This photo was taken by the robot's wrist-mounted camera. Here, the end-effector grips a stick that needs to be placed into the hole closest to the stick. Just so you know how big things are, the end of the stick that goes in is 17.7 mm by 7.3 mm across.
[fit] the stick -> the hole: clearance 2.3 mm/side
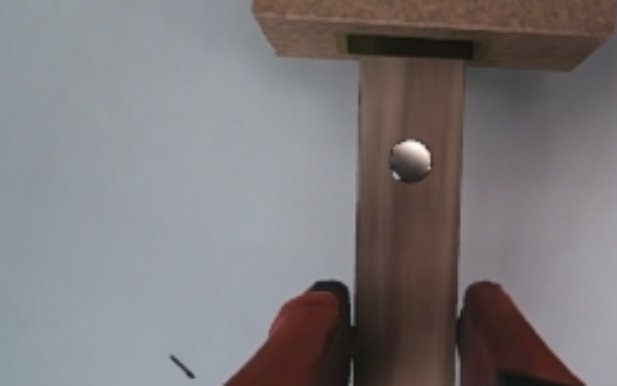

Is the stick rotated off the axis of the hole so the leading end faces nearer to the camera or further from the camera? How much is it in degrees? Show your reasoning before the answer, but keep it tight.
If it were straight, the stick would be seen about 75° from end-on
It's seen about 83° from end-on
Its rear end leans 83 - 75 = 8° further from the camera, so its leading end points nearer to the camera
Answer: 8° nearer

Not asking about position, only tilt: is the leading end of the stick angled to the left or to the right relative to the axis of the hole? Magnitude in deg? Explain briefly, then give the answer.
Leading end at (411, 58)
50 mm back along its center line: (404, 341)
If it were straight, that would be at (401, 349)
The difference has a component of 2.4 px to the right
At about 5.73 px/mm, that's 2.4 / 5.73 = 0.4 mm
Its rear end leans asin(0.4 / 50) = 0° that way
Answer: 0°

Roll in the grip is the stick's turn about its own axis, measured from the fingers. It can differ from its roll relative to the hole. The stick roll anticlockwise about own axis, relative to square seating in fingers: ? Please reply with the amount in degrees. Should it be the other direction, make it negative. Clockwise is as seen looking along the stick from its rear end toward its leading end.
-7

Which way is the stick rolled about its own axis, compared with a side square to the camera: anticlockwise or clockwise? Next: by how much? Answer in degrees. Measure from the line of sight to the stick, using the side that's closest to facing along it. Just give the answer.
8° clockwise
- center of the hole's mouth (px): (412, 47)
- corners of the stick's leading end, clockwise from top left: (361, 52), (465, 58), (456, 63), (358, 58)
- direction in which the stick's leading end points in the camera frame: [0.03, -1.00, -0.08]

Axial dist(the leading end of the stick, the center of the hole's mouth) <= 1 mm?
yes
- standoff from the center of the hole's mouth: 0.9 mm
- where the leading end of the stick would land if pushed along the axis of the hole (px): (411, 53)
